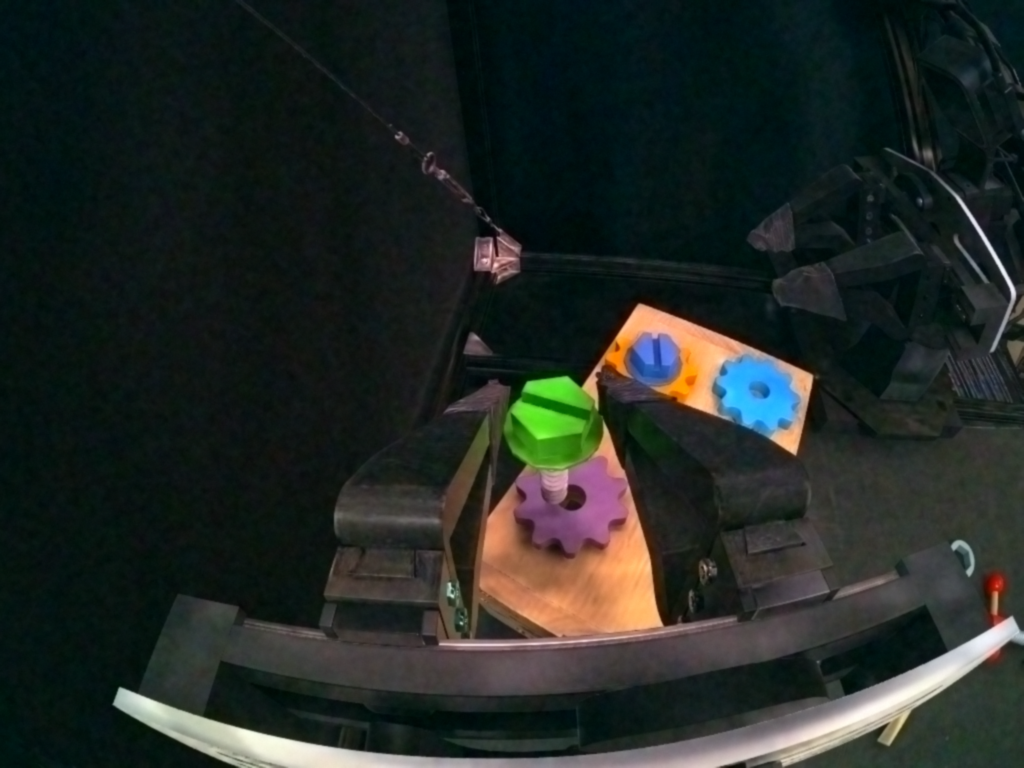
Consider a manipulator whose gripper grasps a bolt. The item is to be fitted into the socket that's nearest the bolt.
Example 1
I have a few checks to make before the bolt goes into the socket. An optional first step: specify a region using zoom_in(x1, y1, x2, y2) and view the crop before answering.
zoom_in(460, 390, 620, 550)
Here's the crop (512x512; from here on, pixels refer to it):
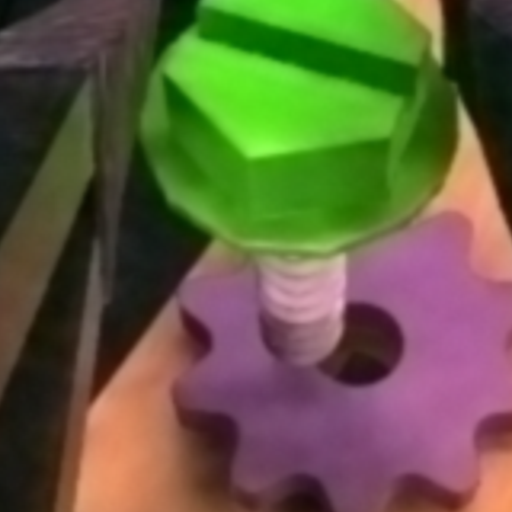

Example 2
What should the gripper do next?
Shift the bolt 7.7 mm right and 5.3 mm away from the camera. Then push it straight in.

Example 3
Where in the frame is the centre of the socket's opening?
(357, 343)

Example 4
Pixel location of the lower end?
(301, 331)

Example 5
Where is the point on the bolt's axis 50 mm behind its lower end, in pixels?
(299, 111)

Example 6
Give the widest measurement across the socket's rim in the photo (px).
93 px

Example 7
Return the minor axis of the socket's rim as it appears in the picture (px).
83 px

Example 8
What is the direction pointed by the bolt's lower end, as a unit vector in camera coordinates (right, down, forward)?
[0.08, 0.65, 0.75]

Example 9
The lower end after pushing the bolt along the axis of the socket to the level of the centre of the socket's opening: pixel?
(301, 375)
